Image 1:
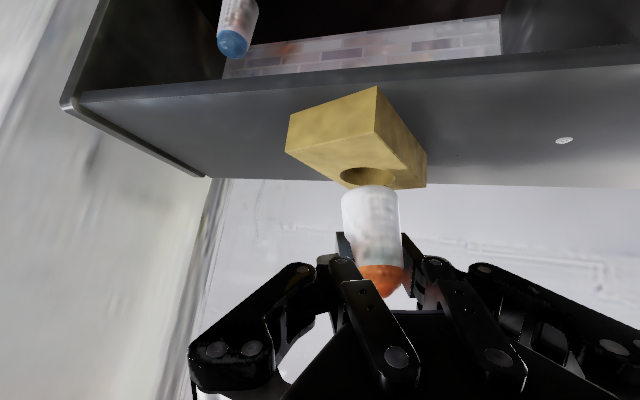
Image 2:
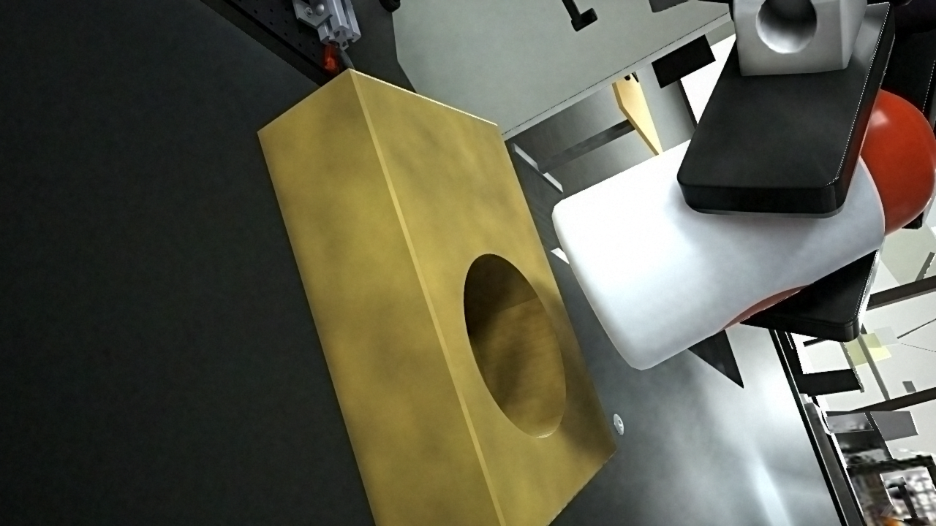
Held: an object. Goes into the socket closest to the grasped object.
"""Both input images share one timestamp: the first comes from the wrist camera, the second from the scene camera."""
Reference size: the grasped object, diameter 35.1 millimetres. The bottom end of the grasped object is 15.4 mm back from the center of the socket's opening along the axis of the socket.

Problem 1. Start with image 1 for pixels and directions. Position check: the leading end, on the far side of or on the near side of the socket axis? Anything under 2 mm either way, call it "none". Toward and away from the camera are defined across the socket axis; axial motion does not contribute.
Near side

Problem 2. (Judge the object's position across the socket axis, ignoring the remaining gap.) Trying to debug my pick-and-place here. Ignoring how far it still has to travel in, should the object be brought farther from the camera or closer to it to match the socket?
Farther

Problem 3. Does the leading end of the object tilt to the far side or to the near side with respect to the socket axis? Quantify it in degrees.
Far side, 12°

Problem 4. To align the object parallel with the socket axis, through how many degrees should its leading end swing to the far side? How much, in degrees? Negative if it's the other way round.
-12

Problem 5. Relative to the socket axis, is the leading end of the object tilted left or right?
Left

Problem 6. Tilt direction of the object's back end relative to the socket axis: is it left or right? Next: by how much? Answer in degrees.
Right, 8°
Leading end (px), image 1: (368, 197)
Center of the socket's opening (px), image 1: (366, 177)
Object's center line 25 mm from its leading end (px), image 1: (372, 234)
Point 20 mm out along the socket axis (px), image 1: (364, 206)
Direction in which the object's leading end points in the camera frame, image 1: [0.00, -0.89, 0.46]
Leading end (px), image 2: (590, 289)
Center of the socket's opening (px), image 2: (519, 341)
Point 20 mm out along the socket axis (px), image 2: (614, 308)
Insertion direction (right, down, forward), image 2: [-0.81, 0.36, 0.46]
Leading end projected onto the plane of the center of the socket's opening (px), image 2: (521, 315)
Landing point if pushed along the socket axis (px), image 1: (370, 174)
